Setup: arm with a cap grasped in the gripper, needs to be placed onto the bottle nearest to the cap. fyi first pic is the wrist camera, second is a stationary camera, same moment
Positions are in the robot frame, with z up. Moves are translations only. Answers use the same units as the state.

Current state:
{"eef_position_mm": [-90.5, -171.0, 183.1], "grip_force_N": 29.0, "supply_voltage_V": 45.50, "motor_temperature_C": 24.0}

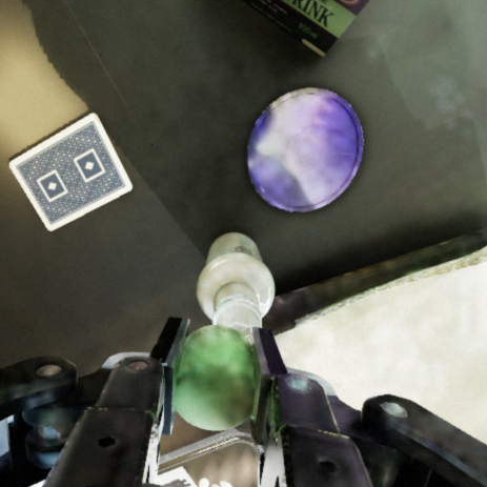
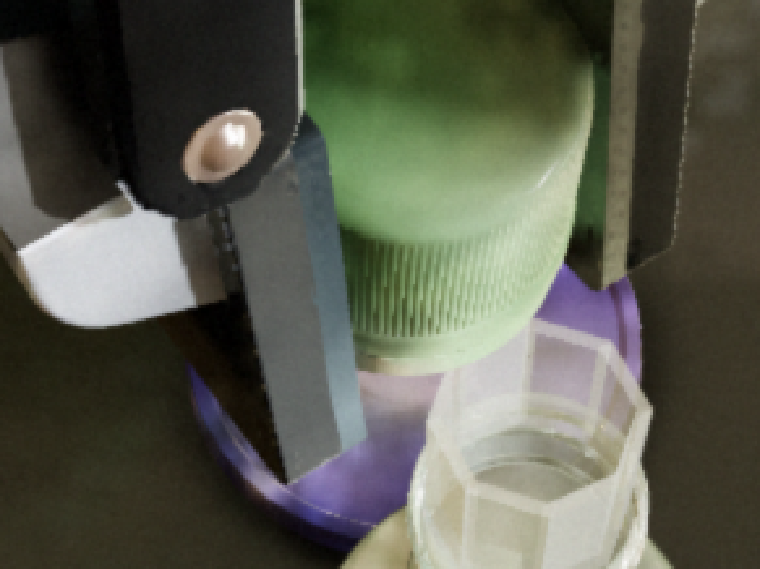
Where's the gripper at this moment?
[-90.5, -171.0, 183.1]

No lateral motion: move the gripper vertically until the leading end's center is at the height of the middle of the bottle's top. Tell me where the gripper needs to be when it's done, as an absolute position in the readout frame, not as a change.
[-90.5, -171.0, 155.8]
